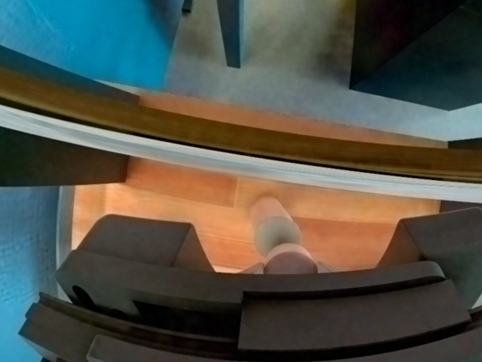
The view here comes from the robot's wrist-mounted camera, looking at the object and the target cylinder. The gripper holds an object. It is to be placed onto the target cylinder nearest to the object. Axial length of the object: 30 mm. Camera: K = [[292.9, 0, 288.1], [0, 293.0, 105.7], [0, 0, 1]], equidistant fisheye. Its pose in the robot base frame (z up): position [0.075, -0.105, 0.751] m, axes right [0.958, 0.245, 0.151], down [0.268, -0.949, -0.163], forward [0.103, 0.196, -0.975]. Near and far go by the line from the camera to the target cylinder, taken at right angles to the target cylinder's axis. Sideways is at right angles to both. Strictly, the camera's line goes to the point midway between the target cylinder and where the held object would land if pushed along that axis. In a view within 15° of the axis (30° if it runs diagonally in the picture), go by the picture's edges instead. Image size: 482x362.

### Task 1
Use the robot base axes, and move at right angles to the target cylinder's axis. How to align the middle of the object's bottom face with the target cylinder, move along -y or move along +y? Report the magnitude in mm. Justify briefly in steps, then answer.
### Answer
Move right ≈ 0.2 mm, along [0.82, 0.58, 0.00]
Move farther from the camera ≈ -15.8 mm, along [0.58, -0.82, 0.00]
y: 0.2 × 0.58 + -15.8 × -0.82 = 13.1 mm
Final answer: 13.1 mm +y
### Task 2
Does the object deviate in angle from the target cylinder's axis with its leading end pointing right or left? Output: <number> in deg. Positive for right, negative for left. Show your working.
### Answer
Leading end at x=288, y=265
10 mm back along its center line: x=289, y=269
If it were straight, that would be at x=291, y=272
The difference has a component of 0.9 px left
At about 1.77 px/mm, that's 0.9 / 1.77 = 0.5 mm
Its back end leans asin(0.5 / 10) = 3° that way, so its leading end points right
Final answer: 3
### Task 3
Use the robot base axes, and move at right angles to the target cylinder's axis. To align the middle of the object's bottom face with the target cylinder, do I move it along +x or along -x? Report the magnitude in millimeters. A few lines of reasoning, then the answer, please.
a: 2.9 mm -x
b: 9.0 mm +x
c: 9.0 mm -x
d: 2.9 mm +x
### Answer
Move right ≈ 0.2 mm, along [0.82, 0.58, 0.00]
Move farther from the camera ≈ -15.8 mm, along [0.58, -0.82, 0.00]
x: 0.2 × 0.82 + -15.8 × 0.58 = -9.0 mm
Final answer: c
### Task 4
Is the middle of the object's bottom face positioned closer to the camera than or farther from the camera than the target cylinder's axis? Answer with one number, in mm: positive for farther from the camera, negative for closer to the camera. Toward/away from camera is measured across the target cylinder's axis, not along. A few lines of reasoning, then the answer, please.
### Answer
Leading end at x=288, y=265, target cylinder at x=277, y=239
Gap along the axis ≈ 9.3 mm
Pushed straight on, it lands at x=286, y=260
Its miss has a component of 23.3 px farther from the camera
Scale that way ≈ 1.47 px/mm
Offset = 23.3 / 1.47 = 15.9 mm
Final answer: 15.9
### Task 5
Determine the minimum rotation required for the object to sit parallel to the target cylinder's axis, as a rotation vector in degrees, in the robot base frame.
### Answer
[7, 9, 0]
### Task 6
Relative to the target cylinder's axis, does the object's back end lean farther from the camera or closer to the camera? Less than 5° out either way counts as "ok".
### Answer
Closer
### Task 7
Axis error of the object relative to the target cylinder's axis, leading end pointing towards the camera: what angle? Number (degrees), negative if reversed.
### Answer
-11
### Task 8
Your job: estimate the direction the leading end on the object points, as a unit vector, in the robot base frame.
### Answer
[0.15, -0.12, -0.98]
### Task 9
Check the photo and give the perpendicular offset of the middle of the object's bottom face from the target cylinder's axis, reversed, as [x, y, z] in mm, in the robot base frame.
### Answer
[-8.9, 13.1, 0.0]
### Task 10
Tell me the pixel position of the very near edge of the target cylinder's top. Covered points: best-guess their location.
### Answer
x=268, y=217
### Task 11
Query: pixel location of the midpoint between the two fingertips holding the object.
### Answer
x=288, y=268
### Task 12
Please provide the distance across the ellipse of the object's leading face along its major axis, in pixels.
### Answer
48
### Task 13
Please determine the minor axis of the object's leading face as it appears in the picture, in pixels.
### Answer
45
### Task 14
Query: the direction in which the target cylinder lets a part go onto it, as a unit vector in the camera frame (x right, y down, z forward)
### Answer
[-0.15, 0.16, 0.98]
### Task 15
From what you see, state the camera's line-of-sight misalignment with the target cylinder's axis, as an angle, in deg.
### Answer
18
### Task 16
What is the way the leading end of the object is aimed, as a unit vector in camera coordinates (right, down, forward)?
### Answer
[-0.04, 0.31, 0.95]
